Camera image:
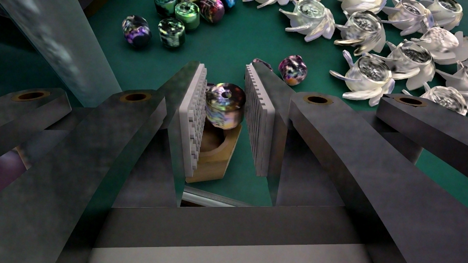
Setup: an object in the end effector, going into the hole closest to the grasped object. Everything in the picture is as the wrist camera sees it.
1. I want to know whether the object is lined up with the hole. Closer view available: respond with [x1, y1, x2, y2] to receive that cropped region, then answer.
[160, 50, 340, 230]
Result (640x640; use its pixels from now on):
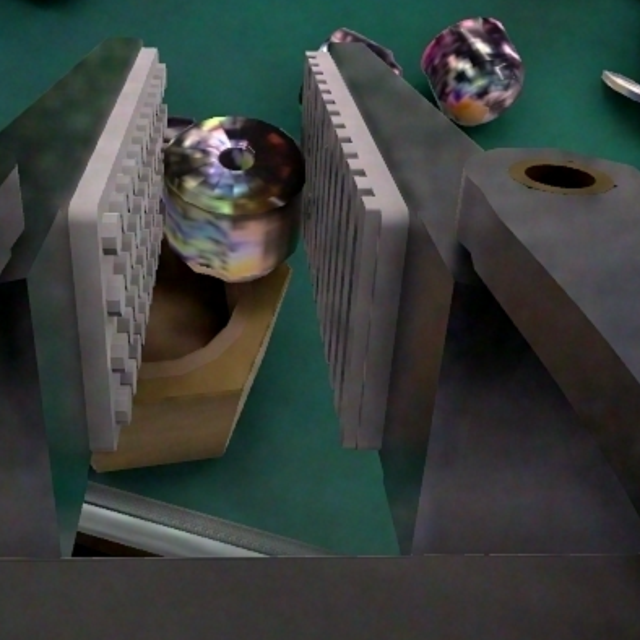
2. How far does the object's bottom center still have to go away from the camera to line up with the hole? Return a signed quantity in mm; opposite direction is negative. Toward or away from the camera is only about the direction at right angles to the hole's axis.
-4.9
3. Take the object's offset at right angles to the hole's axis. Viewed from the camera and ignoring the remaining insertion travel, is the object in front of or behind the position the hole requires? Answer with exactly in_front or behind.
behind
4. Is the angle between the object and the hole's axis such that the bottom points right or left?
right
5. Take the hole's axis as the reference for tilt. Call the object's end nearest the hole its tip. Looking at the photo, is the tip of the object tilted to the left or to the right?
To the right.
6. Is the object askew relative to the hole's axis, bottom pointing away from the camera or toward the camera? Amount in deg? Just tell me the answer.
toward, 12.1°
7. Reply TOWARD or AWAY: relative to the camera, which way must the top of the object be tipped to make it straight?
TOWARD
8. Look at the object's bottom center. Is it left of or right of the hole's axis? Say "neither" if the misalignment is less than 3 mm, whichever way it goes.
right
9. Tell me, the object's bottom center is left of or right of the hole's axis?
right
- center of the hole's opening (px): [150, 280]
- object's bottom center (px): [231, 248]
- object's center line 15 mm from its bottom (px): [235, 168]
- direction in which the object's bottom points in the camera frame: [-0.06, 0.65, 0.76]
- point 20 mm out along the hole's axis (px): [152, 200]
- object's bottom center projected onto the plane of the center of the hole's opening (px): [229, 258]
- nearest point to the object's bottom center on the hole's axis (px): [151, 270]
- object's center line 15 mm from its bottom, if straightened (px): [243, 187]
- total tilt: 12.8°
